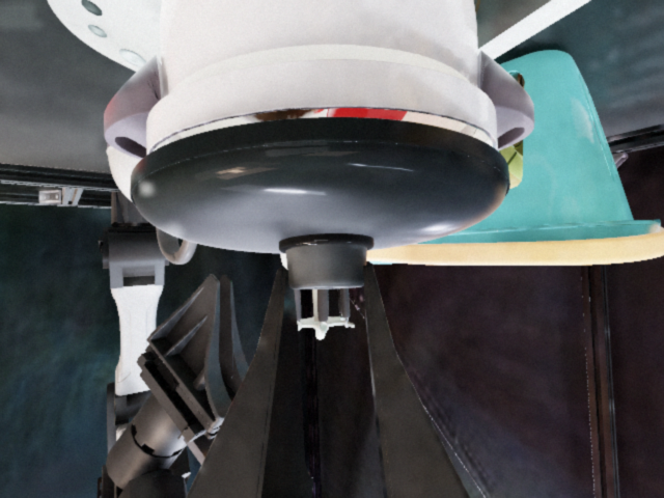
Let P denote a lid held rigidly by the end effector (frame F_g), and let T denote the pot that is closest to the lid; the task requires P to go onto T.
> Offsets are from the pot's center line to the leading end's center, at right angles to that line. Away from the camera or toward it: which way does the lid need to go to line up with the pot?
away

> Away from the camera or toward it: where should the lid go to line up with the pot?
Away from it

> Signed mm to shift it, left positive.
-1.1 mm

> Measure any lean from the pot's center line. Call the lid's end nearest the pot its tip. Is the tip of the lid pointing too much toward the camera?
No

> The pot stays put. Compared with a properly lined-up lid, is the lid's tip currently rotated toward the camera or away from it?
The tip is rotated 7° away from the camera.

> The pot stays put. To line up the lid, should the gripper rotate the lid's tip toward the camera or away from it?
Rotate the tip 7° toward the camera.
